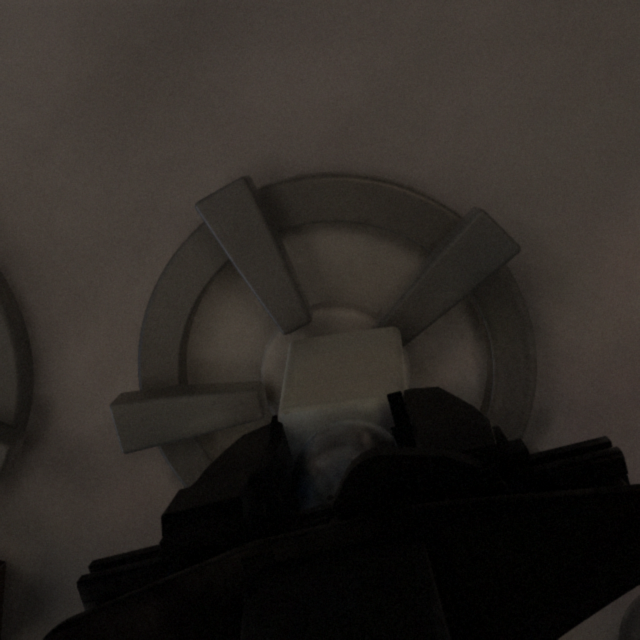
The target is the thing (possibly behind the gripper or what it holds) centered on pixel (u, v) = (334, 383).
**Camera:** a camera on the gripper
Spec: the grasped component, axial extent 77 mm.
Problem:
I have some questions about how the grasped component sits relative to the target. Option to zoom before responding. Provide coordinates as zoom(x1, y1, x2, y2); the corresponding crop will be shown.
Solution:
zoom(230, 180, 510, 460)
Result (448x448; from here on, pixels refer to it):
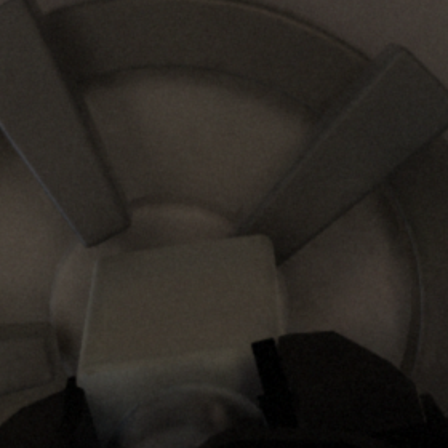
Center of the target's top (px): (167, 325)
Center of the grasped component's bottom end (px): (194, 329)
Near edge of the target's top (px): (170, 239)
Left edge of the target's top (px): (78, 322)
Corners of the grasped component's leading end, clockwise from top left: (92, 256), (271, 231), (293, 400), (120, 421)
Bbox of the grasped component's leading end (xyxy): [92, 231, 293, 421]
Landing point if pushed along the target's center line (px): (194, 308)

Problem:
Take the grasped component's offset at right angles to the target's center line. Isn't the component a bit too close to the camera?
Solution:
Yes

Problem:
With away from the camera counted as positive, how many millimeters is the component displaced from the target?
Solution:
-3.8 mm
